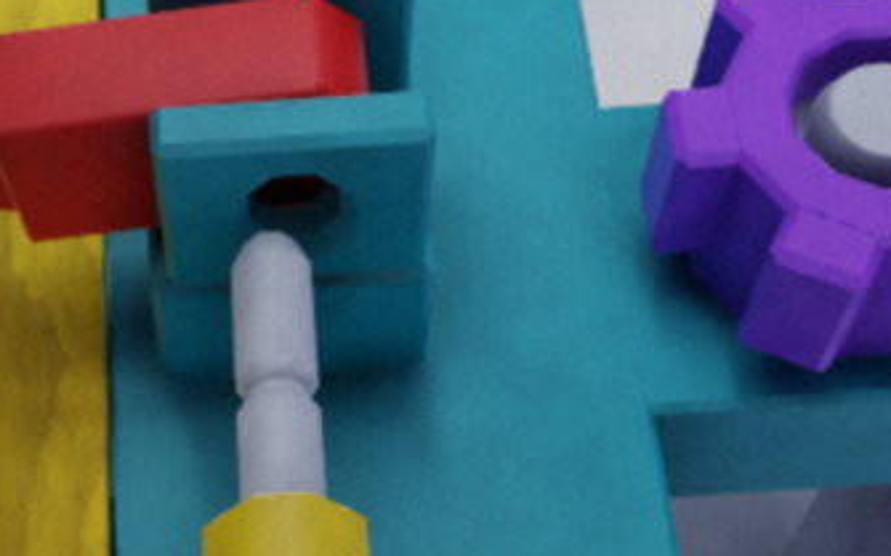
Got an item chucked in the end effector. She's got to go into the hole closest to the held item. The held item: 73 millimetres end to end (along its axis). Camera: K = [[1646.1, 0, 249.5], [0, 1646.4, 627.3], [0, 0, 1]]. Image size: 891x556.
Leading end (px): (269, 246)
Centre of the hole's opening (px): (295, 214)
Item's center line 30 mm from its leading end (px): (283, 496)
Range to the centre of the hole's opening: 17.5 cm
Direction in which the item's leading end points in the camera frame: [-0.04, -0.89, 0.45]
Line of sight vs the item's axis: 50 degrees
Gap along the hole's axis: 3 mm
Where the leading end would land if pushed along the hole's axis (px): (268, 218)
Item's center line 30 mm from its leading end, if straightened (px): (283, 504)
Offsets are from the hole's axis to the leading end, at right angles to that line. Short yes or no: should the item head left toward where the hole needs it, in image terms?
No
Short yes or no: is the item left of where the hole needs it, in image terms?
Yes
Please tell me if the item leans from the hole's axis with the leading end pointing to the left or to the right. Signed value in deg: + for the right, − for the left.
0
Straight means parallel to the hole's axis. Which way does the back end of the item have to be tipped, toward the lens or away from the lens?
Away from the lens
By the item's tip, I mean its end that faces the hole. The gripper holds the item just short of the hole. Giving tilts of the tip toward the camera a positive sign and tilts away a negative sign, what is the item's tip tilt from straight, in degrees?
-3°
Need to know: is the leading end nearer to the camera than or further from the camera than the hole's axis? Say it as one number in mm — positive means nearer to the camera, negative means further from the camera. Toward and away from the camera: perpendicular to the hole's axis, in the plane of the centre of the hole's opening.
0
